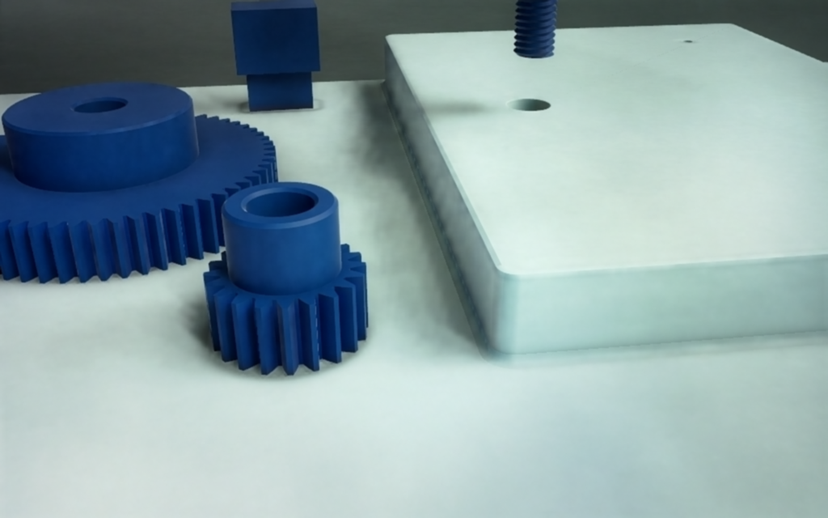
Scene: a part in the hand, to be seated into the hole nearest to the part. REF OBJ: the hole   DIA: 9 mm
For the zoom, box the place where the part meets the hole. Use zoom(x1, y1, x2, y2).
zoom(420, 0, 600, 180)
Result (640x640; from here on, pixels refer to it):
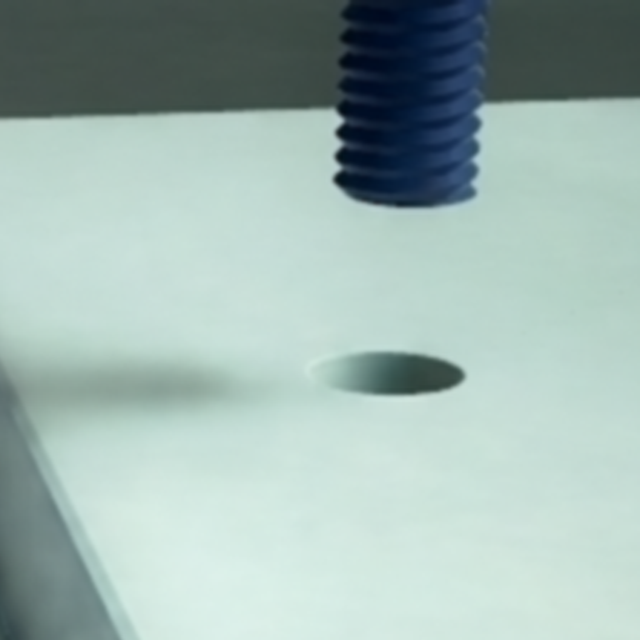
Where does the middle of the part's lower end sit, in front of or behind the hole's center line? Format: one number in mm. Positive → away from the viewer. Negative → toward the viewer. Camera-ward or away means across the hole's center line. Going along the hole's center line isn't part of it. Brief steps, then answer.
Lower end at (404, 191), hole at (386, 371)
Gap along the axis ≈ 11.5 mm
Pushed straight in, it lands at (393, 390)
Its miss has a component of 18.7 px toward the viewer
Scale that way ≈ 4.87 px/mm
Offset = 18.7 / 4.87 = 3.8 mm
So: -3.8
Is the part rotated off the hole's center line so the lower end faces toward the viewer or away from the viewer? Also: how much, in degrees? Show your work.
Lower end at (404, 191)
10 mm back along its center line: (414, 8)
If it were straight, that would be at (415, 7)
The difference has a component of 0.5 px toward the viewer
At about 3.2 px/mm, that's 0.5 / 3.2 = 0.2 mm
Its top leans asin(0.2 / 10) = 1° that way, so its lower end points away from the viewer
So: away, 1°
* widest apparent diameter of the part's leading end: 145 px
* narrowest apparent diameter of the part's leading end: 35 px
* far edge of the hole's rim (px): (387, 350)
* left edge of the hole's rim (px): (309, 368)
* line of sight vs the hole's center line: 74°
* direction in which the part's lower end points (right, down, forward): [0.01, 0.89, 0.46]
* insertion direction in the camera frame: [0.01, 0.90, 0.45]
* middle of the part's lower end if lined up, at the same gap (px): (397, 175)
